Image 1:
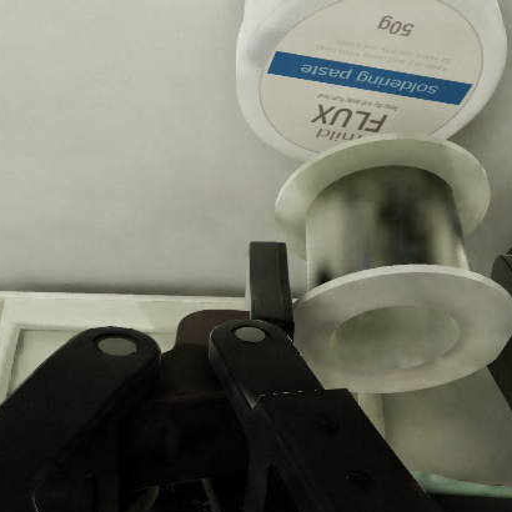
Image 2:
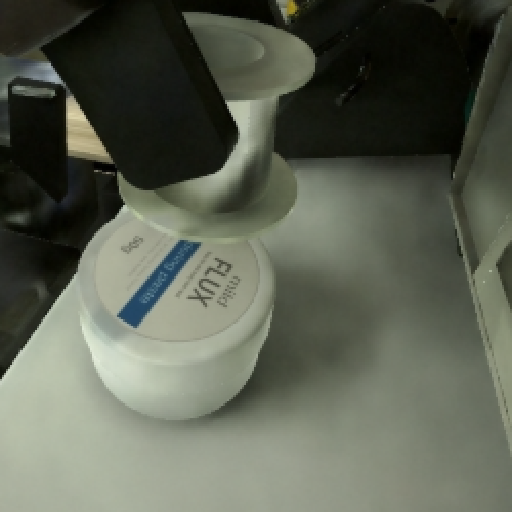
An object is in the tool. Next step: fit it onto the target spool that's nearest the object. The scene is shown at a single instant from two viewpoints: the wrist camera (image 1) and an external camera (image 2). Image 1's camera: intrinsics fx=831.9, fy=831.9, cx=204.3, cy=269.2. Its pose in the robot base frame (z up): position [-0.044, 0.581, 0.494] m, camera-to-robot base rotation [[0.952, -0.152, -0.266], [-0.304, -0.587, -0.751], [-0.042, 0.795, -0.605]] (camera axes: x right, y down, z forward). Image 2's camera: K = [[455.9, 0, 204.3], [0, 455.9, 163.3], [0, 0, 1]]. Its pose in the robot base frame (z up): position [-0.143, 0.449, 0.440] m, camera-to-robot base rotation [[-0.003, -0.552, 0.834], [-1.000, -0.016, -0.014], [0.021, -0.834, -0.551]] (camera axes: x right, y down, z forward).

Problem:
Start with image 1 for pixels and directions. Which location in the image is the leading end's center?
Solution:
(379, 207)
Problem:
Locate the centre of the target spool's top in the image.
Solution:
(368, 82)
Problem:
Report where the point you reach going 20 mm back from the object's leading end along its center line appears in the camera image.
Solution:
(387, 285)
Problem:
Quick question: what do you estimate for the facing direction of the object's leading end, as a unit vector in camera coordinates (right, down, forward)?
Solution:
[0.04, -0.81, 0.59]
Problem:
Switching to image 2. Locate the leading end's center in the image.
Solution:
(206, 178)
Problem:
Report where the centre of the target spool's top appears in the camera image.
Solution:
(176, 264)
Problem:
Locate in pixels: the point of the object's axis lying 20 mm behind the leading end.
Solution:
(210, 103)
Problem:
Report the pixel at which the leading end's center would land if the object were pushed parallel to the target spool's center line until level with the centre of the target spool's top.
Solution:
(204, 267)
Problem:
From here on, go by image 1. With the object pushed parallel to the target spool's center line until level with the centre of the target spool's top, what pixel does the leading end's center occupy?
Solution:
(368, 109)
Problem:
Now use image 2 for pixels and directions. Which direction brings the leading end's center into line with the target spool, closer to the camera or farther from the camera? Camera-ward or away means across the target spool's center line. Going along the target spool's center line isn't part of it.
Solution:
Farther
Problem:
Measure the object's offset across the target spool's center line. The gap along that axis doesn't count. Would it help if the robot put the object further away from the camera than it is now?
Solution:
Yes
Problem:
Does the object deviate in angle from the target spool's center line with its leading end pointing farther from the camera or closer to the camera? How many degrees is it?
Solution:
0 degrees
